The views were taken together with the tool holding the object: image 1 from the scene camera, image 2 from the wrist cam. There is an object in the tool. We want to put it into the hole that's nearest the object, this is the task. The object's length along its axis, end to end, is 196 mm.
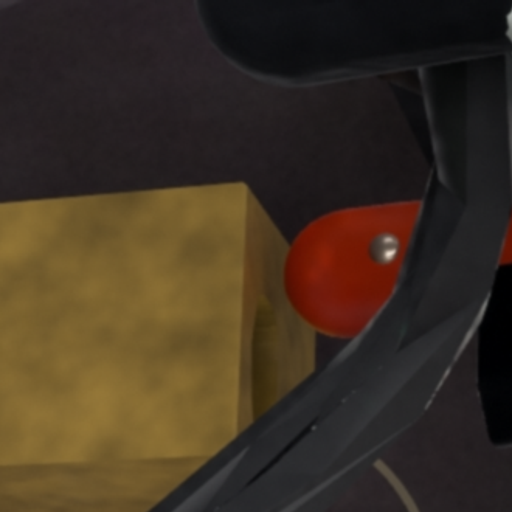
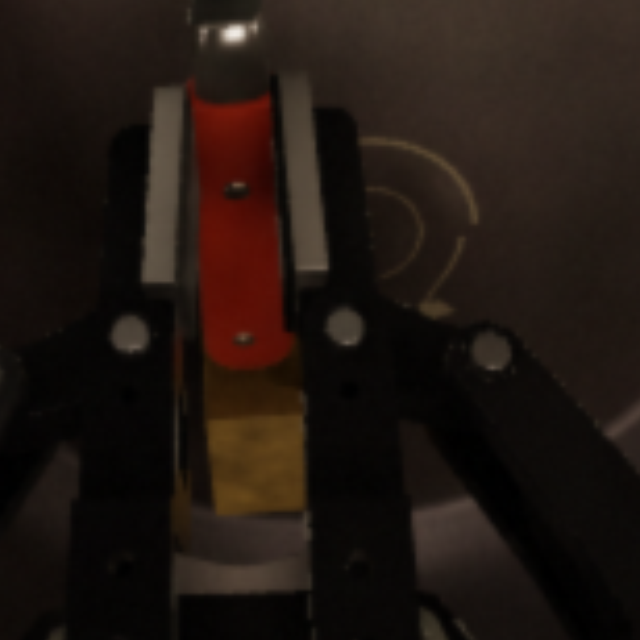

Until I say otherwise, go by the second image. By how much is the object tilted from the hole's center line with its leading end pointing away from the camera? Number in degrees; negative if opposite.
5
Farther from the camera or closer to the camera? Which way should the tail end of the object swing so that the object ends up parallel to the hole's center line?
Farther
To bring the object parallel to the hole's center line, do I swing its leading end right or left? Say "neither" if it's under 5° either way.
neither
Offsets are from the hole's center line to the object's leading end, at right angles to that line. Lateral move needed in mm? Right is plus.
14.3 mm
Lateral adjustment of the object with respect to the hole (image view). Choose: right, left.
Right
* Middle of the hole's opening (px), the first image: (264, 370)
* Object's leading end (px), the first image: (286, 280)
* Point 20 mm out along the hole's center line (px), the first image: (397, 362)
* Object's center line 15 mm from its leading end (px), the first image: (382, 268)
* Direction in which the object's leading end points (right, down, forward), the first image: [-0.89, 0.10, 0.44]
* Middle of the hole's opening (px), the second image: (314, 362)
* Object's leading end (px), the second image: (250, 358)
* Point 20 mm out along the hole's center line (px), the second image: (316, 310)
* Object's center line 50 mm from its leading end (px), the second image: (240, 227)
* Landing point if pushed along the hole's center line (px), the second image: (250, 365)
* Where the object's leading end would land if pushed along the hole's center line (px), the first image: (268, 282)
